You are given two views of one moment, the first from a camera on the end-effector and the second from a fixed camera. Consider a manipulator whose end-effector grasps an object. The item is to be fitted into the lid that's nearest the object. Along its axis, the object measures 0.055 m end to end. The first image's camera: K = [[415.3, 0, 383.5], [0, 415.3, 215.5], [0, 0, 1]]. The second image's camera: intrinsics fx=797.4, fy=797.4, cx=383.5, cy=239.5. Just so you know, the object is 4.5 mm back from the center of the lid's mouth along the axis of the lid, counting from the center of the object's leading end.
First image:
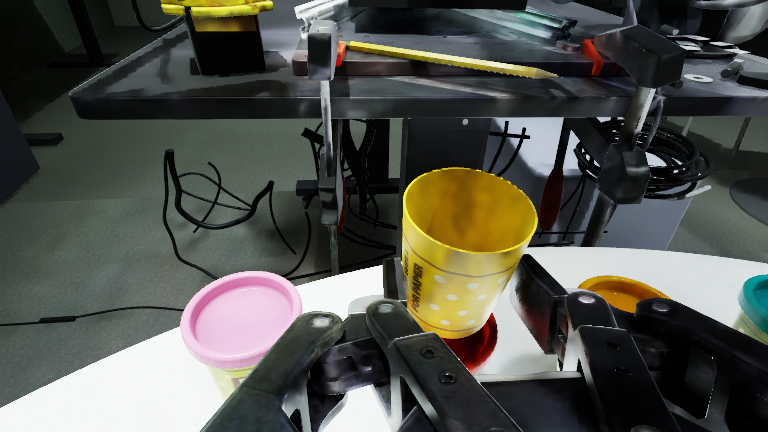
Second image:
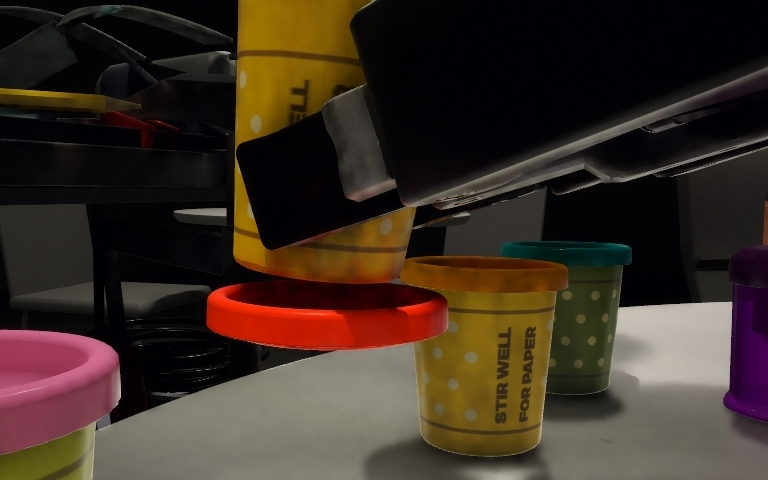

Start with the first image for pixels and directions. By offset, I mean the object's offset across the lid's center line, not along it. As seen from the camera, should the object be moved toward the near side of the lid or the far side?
near

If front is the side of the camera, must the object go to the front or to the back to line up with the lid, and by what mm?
To the front, 7 mm.

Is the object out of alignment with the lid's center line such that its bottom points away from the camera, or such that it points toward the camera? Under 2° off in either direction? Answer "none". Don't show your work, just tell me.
Away

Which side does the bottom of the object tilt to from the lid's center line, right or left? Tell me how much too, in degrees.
Left, 3°

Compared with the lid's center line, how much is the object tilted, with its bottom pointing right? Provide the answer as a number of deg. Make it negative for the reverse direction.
-3
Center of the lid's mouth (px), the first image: (437, 320)
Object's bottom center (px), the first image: (445, 302)
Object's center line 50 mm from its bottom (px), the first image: (467, 216)
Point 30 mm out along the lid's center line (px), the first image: (445, 268)
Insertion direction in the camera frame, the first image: [-0.02, 0.82, 0.57]
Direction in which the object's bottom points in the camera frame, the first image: [-0.06, 0.75, 0.66]
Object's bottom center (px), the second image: (317, 270)
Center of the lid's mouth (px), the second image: (329, 294)
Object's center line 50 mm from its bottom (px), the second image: (344, 41)
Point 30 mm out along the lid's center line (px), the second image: (330, 153)
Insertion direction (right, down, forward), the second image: [-0.01, 1.00, 0.07]
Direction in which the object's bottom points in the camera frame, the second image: [-0.13, 0.99, 0.10]
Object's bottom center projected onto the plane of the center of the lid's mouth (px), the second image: (317, 290)
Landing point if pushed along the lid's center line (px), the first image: (444, 310)
